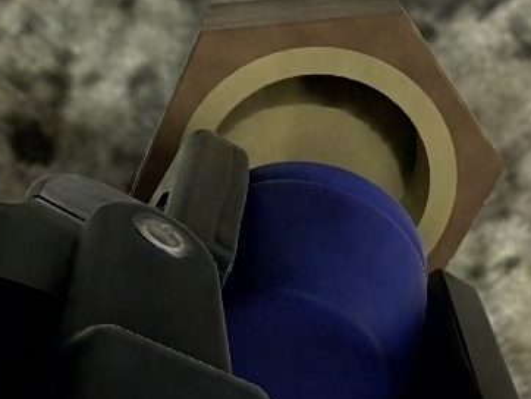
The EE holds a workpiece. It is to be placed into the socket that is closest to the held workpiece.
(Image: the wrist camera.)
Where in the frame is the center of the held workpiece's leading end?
(311, 249)

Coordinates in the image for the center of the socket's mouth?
(315, 185)

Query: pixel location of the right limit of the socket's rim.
(430, 176)

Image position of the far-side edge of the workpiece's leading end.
(323, 332)

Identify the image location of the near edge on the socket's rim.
(306, 74)

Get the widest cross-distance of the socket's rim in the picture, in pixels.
229 px

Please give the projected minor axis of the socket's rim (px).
211 px

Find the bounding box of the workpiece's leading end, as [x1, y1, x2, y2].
[201, 154, 426, 332]

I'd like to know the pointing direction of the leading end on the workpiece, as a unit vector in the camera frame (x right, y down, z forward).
[0.22, -0.59, 0.78]

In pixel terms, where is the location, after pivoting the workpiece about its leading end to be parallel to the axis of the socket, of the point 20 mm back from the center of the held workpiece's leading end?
(317, 329)

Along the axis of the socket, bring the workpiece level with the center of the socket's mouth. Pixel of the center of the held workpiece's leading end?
(308, 210)

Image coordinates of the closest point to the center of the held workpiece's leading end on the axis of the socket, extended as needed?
(318, 222)

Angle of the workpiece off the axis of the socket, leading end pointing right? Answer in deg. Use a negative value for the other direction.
13

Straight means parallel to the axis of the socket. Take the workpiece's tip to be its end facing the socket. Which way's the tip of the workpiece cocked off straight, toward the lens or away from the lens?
Toward

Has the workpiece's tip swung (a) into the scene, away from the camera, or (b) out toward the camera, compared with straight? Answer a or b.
b

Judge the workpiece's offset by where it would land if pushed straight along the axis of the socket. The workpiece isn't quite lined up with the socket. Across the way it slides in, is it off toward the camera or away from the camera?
away

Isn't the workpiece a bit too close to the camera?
No
